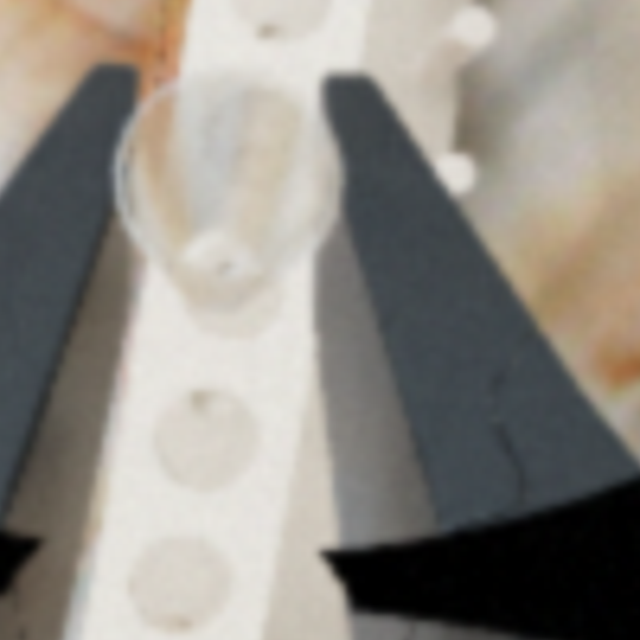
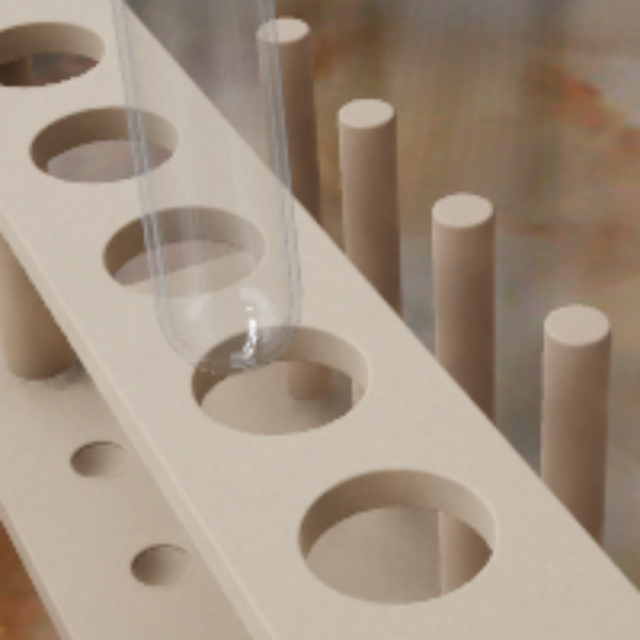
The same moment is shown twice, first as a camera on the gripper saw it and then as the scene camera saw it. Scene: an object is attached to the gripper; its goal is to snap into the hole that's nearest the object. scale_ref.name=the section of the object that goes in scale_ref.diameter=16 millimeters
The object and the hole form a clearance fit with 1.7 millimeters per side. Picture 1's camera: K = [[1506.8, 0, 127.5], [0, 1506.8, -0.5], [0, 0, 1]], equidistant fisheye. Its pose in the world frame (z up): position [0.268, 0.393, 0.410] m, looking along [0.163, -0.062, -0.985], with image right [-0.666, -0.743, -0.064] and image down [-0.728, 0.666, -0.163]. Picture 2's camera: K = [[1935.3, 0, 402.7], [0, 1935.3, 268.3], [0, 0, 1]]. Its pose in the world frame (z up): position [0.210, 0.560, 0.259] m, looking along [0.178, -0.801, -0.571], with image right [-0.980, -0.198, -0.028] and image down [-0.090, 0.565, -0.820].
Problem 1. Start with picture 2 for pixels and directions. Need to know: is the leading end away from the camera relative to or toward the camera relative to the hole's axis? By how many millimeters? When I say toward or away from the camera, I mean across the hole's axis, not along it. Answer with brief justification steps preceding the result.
Leading end at [236, 362], hole at [281, 377]
Gap along the axis ≈ 1.5 mm
Pushed straight in, it lands at [237, 372]
Its miss has a component of 8.5 px away from the camera
Scale that way ≈ 5.5 px/mm
Offset = 8.5 / 5.5 = 1.5 mm
=> away, 1.5 mm
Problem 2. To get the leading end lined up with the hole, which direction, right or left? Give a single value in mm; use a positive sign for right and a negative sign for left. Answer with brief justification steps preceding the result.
Leading end at [236, 362], hole at [281, 377]
Gap along the axis ≈ 1.5 mm
Pushed straight in, it lands at [237, 372]
Its miss has a component of 43.5 px left
Scale that way ≈ 9.02 px/mm
Offset = 43.5 / 9.02 = 4.8 mm
=> 4.8
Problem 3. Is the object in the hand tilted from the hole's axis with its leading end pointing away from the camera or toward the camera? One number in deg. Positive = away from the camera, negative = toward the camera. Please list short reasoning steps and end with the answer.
If it were straight, the object would be seen about 53° from end-on
It's seen about 56° from end-on
Its back end leans 56 - 53 = 3° away from the camera, so its leading end points toward the camera
=> -3
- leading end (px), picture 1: [216, 271]
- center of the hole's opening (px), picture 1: [235, 291]
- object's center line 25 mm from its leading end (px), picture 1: [217, 266]
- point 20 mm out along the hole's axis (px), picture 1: [235, 294]
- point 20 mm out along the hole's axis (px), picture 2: [269, 227]
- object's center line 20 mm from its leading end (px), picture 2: [217, 206]
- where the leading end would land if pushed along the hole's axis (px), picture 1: [216, 271]
